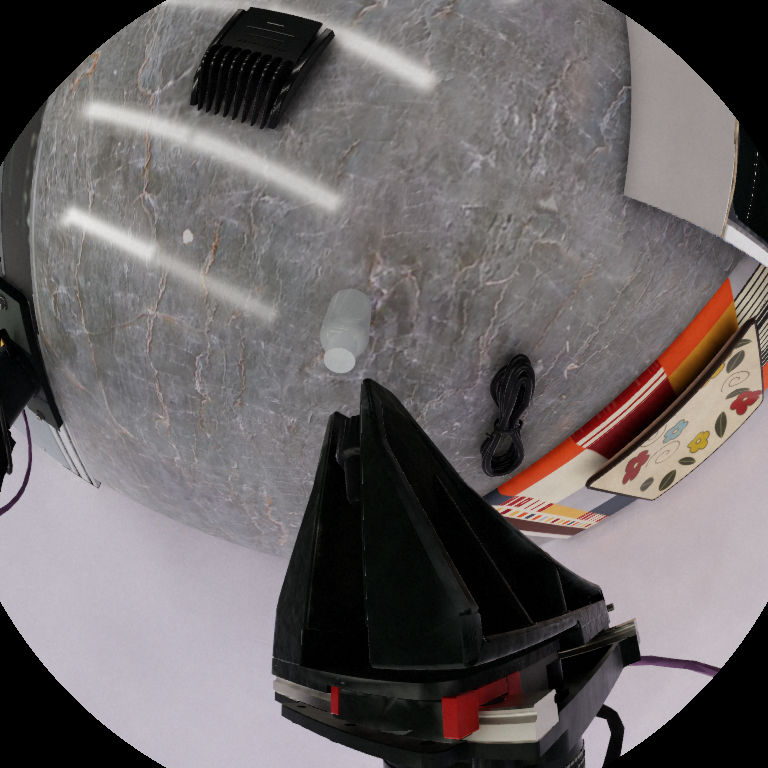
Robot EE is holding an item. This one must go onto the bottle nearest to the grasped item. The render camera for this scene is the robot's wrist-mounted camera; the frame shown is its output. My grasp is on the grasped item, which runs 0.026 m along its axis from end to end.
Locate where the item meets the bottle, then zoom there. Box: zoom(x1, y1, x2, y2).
zoom(220, 280, 490, 550)
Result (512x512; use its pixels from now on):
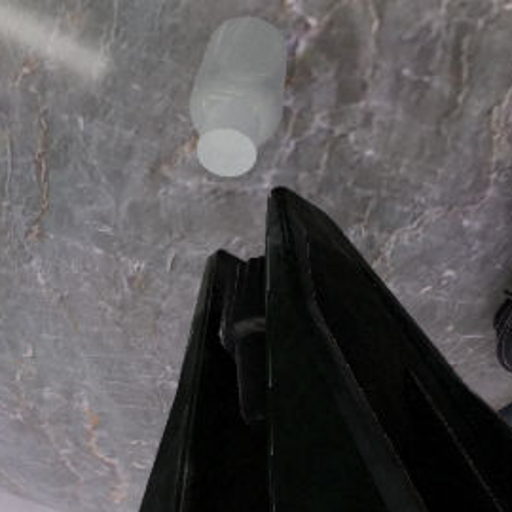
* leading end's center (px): (272, 286)
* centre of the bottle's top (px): (226, 153)
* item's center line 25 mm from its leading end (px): (264, 422)
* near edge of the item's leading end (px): (278, 255)
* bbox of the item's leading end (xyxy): [226, 254, 318, 313]
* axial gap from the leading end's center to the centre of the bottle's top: 27 mm
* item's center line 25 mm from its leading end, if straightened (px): (263, 423)
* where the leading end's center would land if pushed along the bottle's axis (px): (280, 180)
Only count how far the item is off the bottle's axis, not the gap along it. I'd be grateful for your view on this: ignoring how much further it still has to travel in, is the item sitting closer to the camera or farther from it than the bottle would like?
farther
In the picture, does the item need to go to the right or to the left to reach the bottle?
It needs to go to the left.
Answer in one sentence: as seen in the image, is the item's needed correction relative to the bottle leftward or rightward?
Its needed correction is leftward.
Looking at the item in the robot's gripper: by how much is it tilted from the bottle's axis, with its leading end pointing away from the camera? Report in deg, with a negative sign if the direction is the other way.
0.4
